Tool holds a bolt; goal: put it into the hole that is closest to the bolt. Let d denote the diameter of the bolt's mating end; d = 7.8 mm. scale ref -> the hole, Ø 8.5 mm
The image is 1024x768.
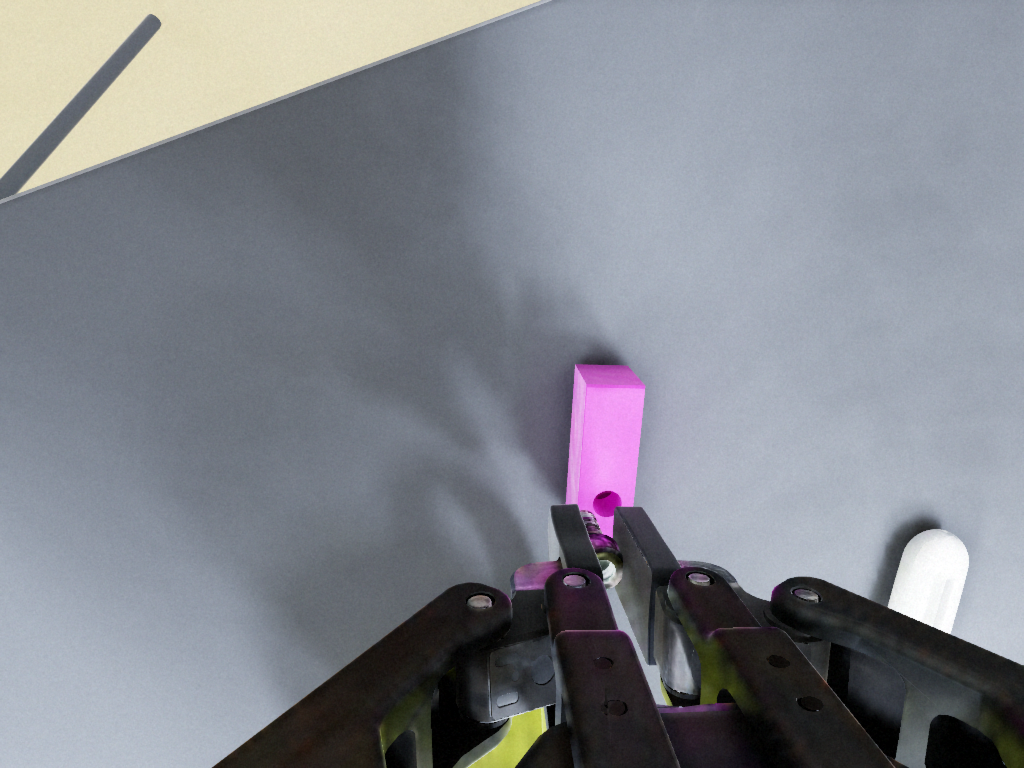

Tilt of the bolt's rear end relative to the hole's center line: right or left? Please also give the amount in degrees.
2.4 degrees right
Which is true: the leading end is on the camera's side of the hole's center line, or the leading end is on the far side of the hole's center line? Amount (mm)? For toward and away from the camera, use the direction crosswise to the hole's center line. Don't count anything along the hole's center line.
0.1 mm to the far side
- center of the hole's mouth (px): (607, 504)
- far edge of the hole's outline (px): (611, 516)
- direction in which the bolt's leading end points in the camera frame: [-0.09, -0.30, 0.95]
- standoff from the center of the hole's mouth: 5.1 mm
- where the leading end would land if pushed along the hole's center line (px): (579, 513)
